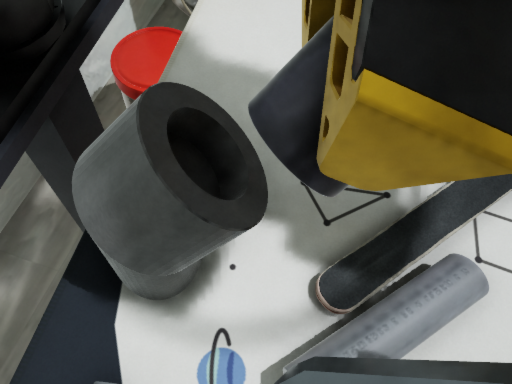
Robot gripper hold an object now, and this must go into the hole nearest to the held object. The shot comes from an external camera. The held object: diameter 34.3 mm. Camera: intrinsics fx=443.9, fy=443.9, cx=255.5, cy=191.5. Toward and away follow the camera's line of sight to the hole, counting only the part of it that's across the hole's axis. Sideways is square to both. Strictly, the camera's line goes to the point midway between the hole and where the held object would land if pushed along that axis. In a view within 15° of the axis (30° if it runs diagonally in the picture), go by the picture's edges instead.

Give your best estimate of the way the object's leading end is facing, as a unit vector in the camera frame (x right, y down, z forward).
[-0.69, 0.62, 0.39]
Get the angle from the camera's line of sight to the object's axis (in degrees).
75 deg
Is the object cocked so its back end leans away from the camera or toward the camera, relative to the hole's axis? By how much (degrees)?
Away, 9 deg
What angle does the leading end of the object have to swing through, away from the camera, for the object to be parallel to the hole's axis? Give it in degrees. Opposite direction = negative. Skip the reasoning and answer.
+9
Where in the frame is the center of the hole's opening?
[210, 152]
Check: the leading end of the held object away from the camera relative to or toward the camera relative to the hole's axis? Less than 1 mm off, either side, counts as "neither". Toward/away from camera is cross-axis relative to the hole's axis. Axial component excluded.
Toward
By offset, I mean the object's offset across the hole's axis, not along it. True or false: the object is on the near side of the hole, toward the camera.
True
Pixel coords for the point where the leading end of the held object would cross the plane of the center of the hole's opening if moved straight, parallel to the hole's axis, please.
[203, 209]
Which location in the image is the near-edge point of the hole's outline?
[183, 170]
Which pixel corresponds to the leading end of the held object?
[293, 148]
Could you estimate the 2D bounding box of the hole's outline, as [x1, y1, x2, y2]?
[166, 107, 248, 200]
